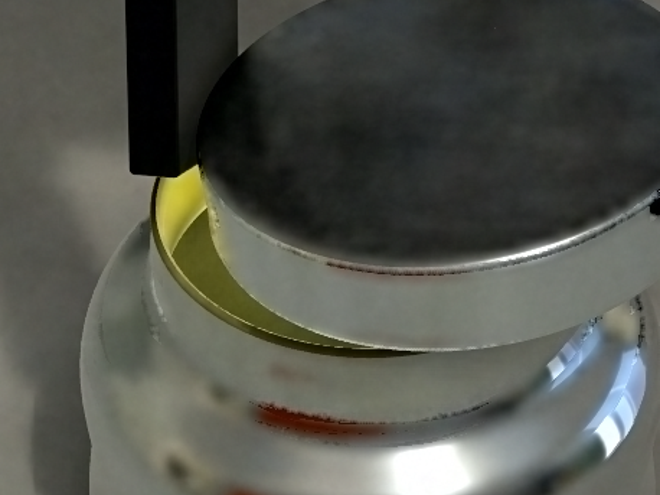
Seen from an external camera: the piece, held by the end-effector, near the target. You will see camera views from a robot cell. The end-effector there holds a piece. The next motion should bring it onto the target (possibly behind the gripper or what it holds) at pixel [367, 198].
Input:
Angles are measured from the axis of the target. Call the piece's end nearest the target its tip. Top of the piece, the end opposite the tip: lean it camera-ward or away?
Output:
Camera-ward

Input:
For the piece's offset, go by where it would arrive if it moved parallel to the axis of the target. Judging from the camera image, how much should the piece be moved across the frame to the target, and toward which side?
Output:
12 mm toward the left

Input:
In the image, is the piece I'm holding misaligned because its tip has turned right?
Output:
Yes

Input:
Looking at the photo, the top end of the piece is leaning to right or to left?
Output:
left

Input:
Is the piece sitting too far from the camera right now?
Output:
No
